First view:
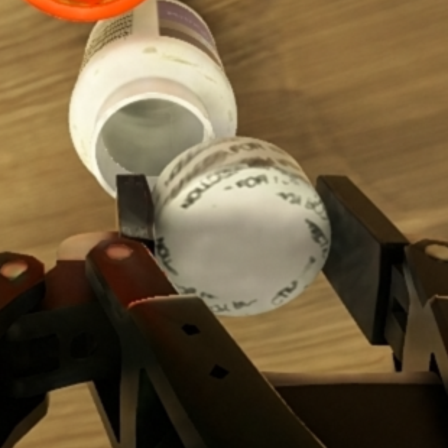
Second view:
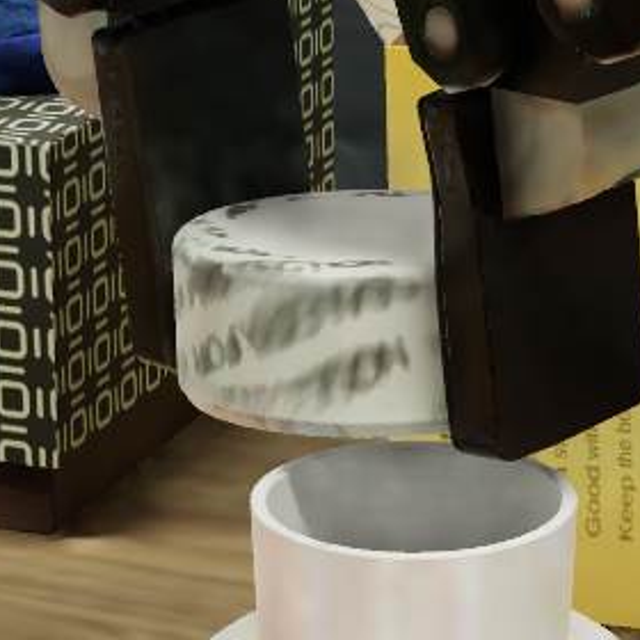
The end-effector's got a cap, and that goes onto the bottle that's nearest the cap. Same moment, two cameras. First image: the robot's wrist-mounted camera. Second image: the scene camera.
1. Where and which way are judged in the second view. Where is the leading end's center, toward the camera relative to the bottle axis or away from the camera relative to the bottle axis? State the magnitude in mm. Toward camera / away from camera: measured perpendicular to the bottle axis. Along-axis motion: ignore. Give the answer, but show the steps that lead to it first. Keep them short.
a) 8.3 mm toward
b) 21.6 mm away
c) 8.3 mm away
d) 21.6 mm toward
The second view: leading end at (372, 392), bottle at (414, 496)
The first view: leading end at (228, 205), bottle at (153, 153)
Let g be the gap along the axis, d the offset away from the second view's camera, and s the offset to the right in the second view
s ≈ -4.0 mm
In the second view it looks 10.3 mm out along the axis: 0.93 g + 0.36 d = 10.3
In the first view it looks 17.8 mm across the axis (right is positive): 0.69 d - 0.72 s = 17.8
Solving: g = 2.7 mm, d = 21.6 mm
Answer: b
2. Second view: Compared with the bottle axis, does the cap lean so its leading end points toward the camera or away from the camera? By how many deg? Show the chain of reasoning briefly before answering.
If it were straight, the cap would be seen about 70° from end-on
It's seen about 75° from end-on
Its rear end leans 75 - 70 = 5° away from the camera, so its leading end points toward the camera
Answer: toward, 5°
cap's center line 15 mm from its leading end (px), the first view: (241, 241)
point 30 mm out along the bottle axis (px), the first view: (155, 216)
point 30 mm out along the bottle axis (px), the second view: (413, 195)
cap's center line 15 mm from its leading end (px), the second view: (370, 245)
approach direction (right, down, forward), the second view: [0.00, 0.96, 0.29]
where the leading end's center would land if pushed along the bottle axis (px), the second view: (372, 418)
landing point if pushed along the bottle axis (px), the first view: (227, 199)
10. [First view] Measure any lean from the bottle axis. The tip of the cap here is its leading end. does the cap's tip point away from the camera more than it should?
no
